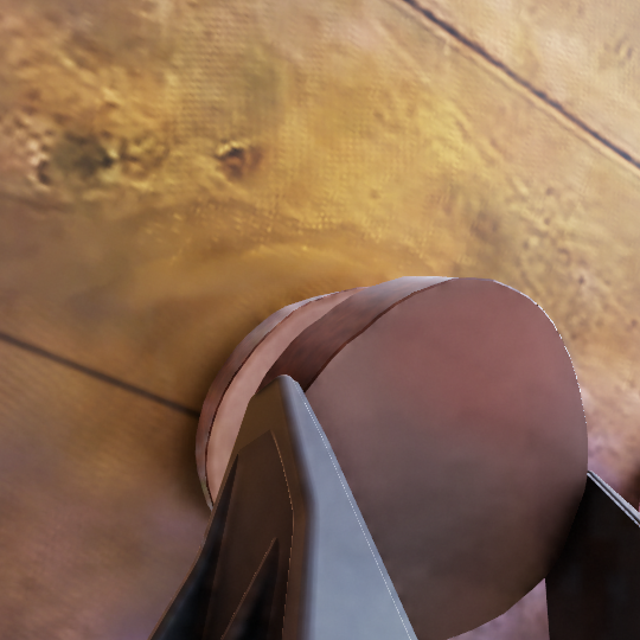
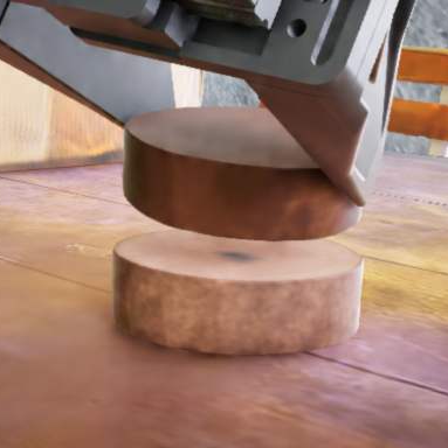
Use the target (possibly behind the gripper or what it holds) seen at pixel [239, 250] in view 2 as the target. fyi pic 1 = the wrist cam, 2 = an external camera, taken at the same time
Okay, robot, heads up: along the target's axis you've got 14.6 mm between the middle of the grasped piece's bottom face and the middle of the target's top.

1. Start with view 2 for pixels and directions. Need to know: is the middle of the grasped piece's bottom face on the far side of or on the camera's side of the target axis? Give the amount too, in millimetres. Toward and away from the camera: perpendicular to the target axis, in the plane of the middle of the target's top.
0.7 mm to the far side
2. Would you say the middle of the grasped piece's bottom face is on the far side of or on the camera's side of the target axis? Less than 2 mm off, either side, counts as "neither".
neither
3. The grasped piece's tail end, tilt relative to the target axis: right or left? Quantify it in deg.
2° right
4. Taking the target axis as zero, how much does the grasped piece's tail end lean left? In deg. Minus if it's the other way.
-2
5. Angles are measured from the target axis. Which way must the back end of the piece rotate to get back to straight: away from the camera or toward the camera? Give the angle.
Away from the camera, 8°
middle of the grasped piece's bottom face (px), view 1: (397, 447)
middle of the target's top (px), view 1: (369, 443)
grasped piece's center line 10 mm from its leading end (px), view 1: (421, 461)
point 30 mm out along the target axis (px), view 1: (429, 463)
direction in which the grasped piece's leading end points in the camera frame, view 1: [-0.46, -0.22, 0.86]
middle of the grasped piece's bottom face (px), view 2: (244, 198)
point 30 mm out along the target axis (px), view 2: (245, 142)
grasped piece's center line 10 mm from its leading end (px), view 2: (247, 163)
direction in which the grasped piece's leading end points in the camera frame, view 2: [-0.10, 0.93, 0.36]
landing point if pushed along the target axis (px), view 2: (241, 250)
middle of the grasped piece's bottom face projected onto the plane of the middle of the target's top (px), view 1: (371, 439)
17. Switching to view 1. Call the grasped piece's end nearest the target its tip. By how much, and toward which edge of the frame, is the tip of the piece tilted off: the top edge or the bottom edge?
6° toward the top edge
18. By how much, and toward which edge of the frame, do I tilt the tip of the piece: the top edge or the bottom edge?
6° toward the bottom edge
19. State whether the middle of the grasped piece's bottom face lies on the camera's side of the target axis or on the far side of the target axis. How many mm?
0.0 mm
